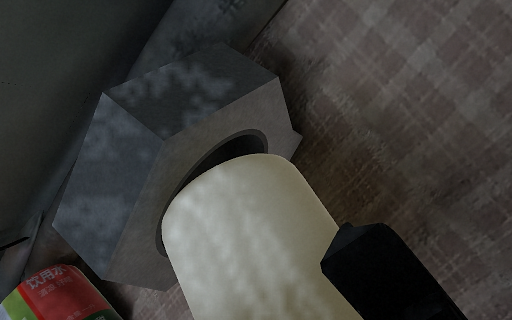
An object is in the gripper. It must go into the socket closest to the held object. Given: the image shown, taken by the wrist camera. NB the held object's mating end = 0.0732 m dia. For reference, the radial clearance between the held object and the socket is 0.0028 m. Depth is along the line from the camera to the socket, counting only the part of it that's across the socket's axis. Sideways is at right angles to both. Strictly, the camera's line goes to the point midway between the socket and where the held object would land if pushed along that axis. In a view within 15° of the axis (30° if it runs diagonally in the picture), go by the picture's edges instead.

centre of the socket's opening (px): [217, 195]
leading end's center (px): [226, 196]
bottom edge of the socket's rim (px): [170, 252]
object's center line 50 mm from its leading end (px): [276, 286]
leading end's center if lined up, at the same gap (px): [234, 210]
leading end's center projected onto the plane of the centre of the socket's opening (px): [207, 180]

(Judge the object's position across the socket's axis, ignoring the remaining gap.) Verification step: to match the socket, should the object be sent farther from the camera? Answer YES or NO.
YES

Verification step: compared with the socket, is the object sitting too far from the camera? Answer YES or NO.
NO

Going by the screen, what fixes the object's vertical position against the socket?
Bring it lower

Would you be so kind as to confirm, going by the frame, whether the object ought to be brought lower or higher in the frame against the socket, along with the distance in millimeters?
Lower, 2.8 mm

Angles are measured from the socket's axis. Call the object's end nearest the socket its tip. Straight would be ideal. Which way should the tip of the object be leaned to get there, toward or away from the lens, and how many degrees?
Toward the lens, 5°

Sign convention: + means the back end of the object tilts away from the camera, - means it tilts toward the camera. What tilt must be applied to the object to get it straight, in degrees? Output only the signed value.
+5

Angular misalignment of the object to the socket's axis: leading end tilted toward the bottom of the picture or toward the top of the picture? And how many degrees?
up, 20 degrees
